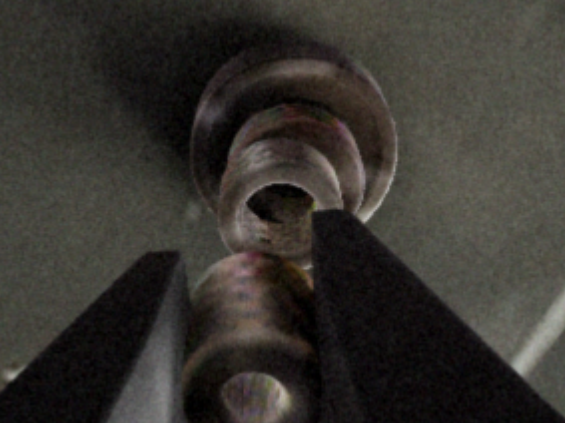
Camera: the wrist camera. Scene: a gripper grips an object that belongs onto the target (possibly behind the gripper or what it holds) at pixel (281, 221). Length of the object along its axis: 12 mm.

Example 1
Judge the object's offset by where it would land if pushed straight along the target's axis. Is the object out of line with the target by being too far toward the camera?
Yes
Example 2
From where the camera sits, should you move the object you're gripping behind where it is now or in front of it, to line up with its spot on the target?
Behind
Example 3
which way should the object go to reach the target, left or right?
right
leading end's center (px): [255, 304]
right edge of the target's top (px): [345, 219]
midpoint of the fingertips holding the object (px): [251, 291]
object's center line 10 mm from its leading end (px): [254, 381]
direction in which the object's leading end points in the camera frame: [-0.03, -0.39, 0.92]
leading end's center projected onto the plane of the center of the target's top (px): [256, 165]
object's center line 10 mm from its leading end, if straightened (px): [254, 379]
